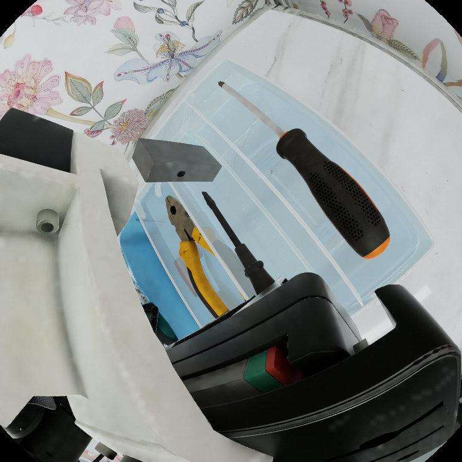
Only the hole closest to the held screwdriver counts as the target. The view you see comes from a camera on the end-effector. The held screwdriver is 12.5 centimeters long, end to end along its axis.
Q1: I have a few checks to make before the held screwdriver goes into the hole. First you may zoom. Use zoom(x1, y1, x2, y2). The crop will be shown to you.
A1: zoom(140, 150, 240, 250)
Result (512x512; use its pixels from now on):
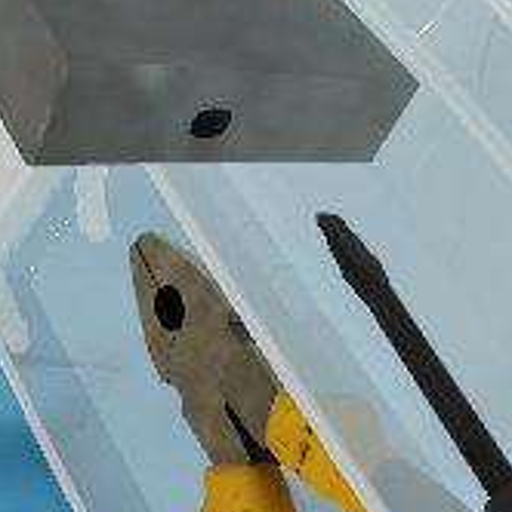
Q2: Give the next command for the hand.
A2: Swing the held screwdriver's tail end 4.0° right and 2.7° away from the camera, pivoting on its leading end. Shift the held screwdriver 5.1 mm left and 7.8 mm towards the camera. Then guide it straight in.
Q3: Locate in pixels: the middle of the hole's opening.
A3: (210, 123)
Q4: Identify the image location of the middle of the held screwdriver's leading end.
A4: (325, 214)
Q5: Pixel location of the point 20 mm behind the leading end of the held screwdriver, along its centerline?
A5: (393, 318)
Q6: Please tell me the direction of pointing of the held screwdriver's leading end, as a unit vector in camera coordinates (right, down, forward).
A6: [-0.51, -0.78, 0.37]
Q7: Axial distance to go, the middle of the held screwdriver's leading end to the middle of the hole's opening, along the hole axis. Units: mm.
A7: 19.7 mm
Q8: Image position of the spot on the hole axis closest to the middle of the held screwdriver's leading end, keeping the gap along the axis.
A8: (277, 212)
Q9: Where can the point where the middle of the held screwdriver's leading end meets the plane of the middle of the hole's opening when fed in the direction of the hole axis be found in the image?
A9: (258, 128)
